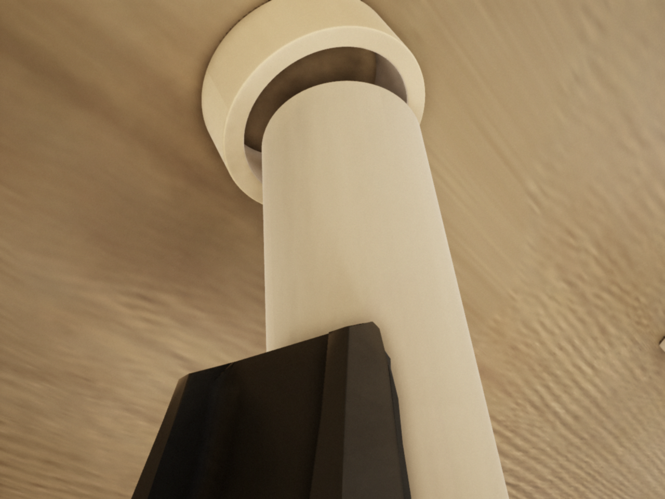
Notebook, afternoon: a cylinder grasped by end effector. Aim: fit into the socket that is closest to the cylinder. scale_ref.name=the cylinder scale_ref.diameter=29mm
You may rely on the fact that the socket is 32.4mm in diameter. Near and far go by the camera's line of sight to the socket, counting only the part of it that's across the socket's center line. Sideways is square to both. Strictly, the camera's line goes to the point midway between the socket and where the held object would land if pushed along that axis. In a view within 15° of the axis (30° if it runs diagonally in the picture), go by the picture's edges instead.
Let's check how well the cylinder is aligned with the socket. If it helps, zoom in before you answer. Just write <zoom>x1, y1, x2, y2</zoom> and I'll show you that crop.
<zoom>150, 0, 560, 410</zoom>
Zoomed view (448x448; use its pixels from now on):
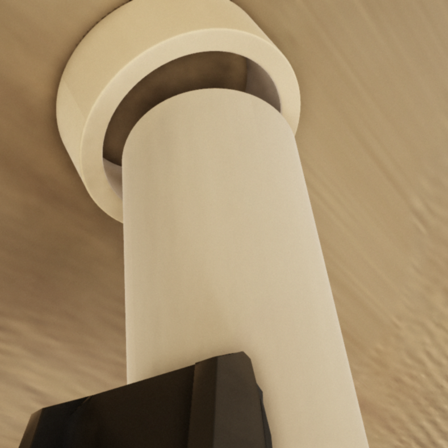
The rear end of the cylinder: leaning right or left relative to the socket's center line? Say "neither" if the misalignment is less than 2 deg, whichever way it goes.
Left
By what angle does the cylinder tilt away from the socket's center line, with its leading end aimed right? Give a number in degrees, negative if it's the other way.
17
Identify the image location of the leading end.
(209, 160)
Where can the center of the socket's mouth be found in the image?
(194, 139)
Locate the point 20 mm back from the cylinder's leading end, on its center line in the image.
(220, 245)
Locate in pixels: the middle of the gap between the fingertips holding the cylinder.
(229, 445)
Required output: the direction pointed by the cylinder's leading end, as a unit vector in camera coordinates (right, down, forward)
[-0.07, -0.72, 0.69]
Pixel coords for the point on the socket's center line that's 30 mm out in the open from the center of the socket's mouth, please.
(270, 250)
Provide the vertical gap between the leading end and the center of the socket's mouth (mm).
6.5
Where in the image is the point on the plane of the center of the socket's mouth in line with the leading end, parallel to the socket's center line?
(194, 139)
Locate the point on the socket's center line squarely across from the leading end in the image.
(209, 160)
